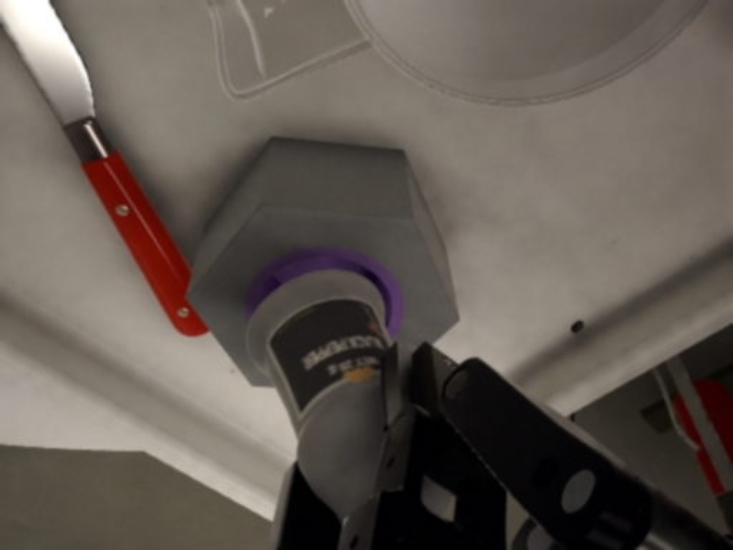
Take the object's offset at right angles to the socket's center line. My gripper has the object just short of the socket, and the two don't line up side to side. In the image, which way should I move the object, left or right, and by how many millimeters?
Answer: Right, 3.0 mm
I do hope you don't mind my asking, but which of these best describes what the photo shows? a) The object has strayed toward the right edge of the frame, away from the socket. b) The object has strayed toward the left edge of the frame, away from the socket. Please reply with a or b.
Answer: b
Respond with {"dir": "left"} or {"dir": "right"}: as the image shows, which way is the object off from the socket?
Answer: {"dir": "left"}
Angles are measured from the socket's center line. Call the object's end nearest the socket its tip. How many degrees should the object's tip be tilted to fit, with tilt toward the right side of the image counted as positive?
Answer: 19°
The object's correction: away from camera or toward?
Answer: Away from the camera.
